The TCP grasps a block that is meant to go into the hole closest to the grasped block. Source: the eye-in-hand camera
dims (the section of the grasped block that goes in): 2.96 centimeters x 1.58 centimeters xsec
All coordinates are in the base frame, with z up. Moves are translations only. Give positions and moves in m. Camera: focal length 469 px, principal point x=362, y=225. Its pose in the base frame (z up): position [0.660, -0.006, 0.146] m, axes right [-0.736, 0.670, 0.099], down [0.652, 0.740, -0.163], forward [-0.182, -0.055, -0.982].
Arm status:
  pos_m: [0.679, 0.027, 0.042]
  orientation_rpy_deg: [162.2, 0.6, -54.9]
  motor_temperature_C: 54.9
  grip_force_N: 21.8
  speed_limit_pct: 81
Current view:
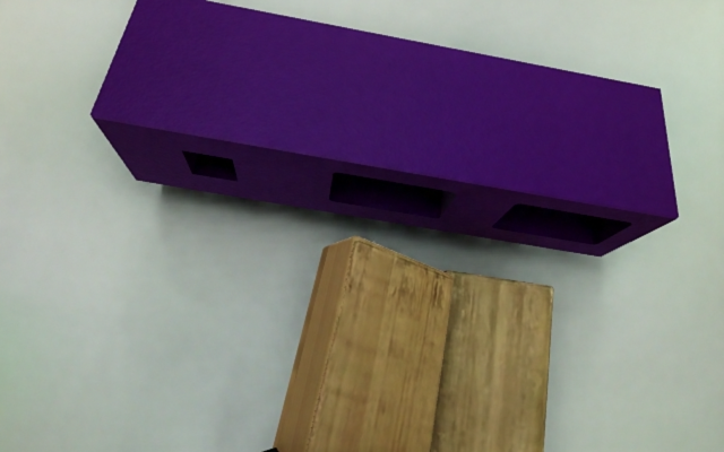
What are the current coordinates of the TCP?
[0.679, 0.027, 0.042]
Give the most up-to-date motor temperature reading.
54.9 C
